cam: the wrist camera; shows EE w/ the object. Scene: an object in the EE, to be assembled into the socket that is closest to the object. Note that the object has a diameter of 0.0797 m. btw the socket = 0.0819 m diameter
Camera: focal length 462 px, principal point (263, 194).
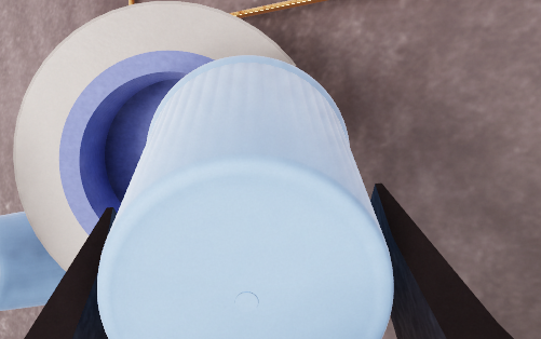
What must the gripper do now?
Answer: Swing the object's rear end 9.1 degrees up in the image, pivoting on its leading end. Shift the object 34 mm left and 5 mm down in the image. Then slide it straight in.

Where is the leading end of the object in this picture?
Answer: (248, 160)

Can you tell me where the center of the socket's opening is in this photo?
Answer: (172, 166)

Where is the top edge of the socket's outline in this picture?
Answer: (169, 71)

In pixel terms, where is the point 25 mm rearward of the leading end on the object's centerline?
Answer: (248, 178)

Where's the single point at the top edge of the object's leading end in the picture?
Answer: (248, 55)

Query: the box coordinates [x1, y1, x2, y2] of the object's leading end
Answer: [147, 56, 348, 250]

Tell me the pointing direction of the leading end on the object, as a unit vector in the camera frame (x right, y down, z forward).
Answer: [-0.03, -0.32, 0.95]

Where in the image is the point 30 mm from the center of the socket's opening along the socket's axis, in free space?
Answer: (159, 175)

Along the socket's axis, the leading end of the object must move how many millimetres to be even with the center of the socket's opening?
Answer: Hard to tell from nearly end-on: roughly 8 to 30 mm. A side view would help.

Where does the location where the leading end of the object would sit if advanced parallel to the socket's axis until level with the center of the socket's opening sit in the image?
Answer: (249, 155)

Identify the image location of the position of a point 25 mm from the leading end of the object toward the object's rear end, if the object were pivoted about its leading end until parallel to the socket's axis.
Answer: (248, 167)
